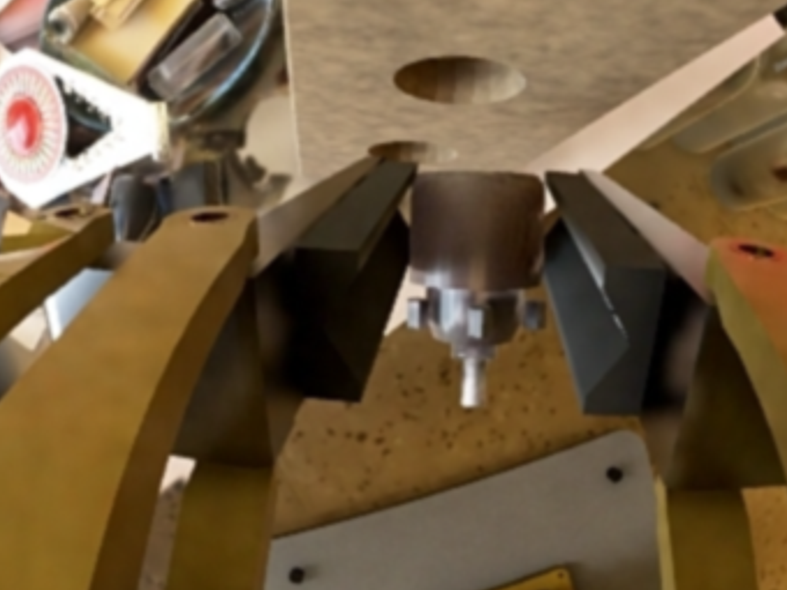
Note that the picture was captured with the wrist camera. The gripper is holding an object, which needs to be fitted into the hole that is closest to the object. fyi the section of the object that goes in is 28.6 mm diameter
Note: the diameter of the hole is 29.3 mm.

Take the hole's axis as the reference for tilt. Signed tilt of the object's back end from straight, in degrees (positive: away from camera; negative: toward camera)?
+9°
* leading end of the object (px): (478, 174)
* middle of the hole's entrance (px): (459, 82)
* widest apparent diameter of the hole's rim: 132 px
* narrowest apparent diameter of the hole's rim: 48 px
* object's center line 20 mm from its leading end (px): (476, 267)
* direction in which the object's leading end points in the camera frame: [0.02, -0.99, -0.10]
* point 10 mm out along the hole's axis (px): (457, 124)
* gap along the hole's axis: 21 mm
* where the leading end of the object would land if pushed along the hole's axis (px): (481, 82)
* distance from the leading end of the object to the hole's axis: 5 mm
